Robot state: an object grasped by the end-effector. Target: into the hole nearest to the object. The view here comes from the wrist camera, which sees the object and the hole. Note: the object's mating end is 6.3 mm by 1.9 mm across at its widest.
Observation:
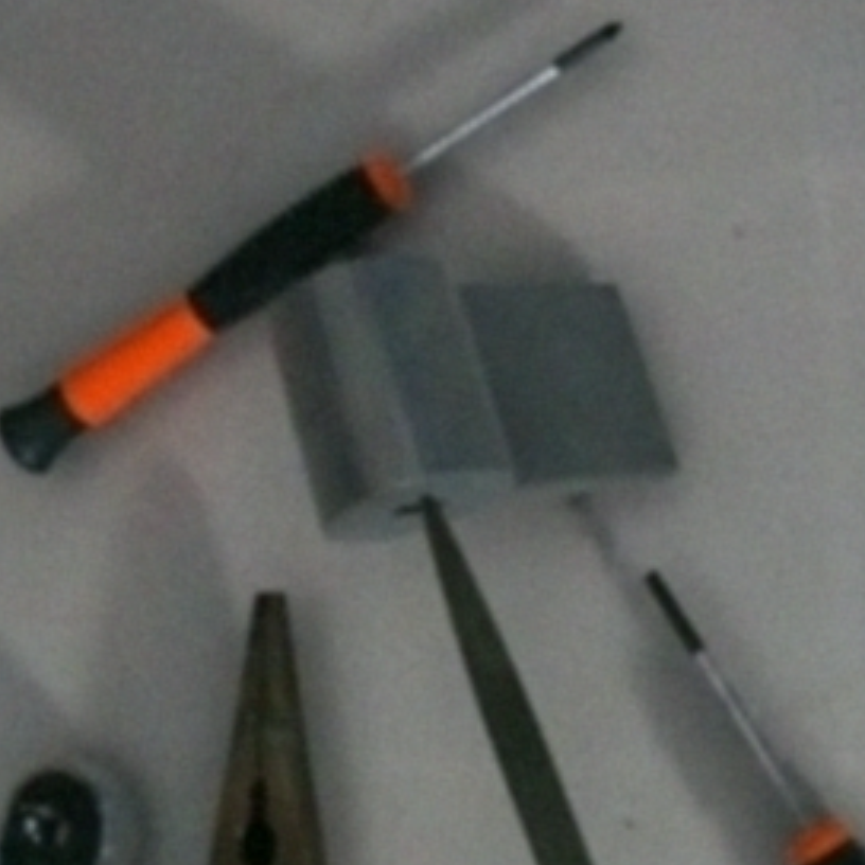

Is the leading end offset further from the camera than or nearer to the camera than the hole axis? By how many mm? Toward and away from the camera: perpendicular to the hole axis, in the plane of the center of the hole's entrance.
Nearer, 15 mm
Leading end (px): (425, 495)

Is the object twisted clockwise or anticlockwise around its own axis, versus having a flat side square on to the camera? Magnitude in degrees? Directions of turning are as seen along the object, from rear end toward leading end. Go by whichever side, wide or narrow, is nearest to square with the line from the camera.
Hard to tell from this view: somewhere between 44° clockwise and 11° clockwise. A closer look or another angle would help.
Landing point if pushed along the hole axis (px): (420, 480)
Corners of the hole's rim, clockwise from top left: (386, 517), (401, 506), (452, 499), (437, 510)
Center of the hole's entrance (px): (419, 508)
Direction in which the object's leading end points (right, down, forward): [-0.32, -0.84, 0.43]

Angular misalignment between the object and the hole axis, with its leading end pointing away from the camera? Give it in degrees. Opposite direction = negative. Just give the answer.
9
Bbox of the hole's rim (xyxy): [386, 499, 452, 517]
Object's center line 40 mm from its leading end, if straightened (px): (505, 770)
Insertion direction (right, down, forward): [-0.27, -0.92, 0.29]
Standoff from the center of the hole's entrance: 2 mm

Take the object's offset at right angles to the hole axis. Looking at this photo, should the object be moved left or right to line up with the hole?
It should be moved left.

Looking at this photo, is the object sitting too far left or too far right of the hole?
It's sitting too far right.

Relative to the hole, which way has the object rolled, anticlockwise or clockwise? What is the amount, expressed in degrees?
Can't tell exactly from this view: probably between 19° clockwise and 14° anticlockwise. A closer look or another angle would help.
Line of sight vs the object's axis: 66°

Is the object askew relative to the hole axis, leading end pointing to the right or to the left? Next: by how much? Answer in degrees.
Left, 4°

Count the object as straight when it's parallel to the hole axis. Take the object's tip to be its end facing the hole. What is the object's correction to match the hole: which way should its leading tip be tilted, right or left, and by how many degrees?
Right, 4 degrees
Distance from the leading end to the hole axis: 15 mm
